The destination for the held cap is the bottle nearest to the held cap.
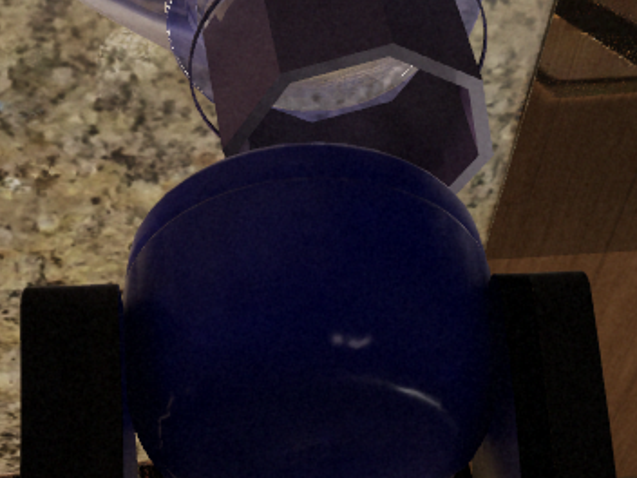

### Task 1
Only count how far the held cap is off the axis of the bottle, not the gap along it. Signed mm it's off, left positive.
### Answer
7.2 mm
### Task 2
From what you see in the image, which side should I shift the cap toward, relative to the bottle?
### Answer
The right
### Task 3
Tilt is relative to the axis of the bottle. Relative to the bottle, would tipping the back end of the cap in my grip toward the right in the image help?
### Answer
Yes
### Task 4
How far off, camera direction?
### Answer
1.2 mm too close to the camera.
